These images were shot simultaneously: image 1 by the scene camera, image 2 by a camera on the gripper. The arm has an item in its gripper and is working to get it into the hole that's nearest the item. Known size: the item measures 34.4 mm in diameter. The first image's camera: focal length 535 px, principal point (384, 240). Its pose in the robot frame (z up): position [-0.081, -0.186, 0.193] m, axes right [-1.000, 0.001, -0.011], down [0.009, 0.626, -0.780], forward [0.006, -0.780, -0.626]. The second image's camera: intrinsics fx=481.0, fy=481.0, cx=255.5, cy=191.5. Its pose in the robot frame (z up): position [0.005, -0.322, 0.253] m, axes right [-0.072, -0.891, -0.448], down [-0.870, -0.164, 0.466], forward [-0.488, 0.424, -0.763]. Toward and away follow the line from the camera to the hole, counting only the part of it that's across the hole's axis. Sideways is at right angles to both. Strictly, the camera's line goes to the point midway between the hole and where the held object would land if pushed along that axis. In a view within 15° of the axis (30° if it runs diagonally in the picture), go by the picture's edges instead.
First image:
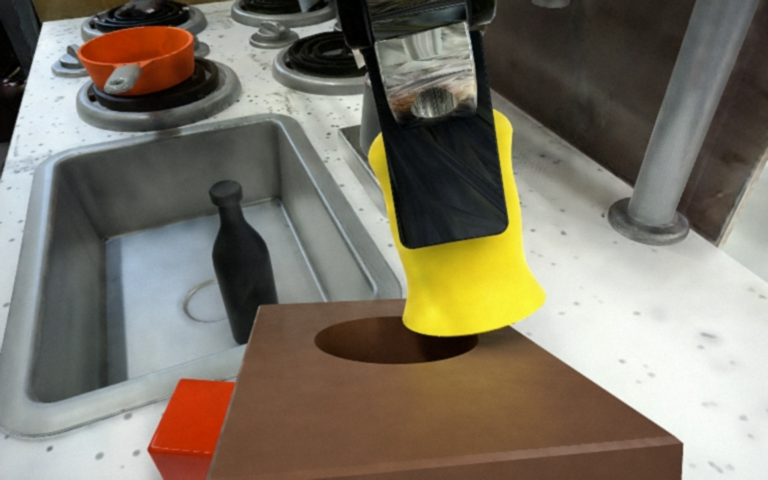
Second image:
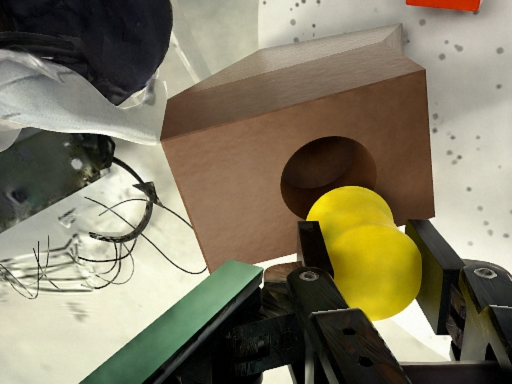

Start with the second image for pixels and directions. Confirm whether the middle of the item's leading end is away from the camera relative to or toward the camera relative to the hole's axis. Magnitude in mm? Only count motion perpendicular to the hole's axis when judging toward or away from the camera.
away, 19.8 mm
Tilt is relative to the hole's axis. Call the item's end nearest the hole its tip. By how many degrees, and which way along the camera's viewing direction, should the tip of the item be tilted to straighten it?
13.8° toward the camera
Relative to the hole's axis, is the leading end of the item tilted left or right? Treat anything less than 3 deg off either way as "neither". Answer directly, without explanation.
neither
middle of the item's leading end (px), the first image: (472, 306)
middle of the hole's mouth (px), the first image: (396, 336)
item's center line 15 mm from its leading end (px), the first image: (460, 247)
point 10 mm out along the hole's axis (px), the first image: (395, 293)
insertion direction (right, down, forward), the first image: [0.01, 0.99, 0.11]
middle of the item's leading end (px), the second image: (349, 227)
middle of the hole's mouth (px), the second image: (328, 181)
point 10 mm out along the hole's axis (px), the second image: (335, 194)
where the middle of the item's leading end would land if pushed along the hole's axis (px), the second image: (345, 220)
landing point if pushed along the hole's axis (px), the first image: (472, 327)
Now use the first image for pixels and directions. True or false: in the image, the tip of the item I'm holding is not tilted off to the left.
True
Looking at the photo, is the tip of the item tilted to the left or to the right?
To the right.
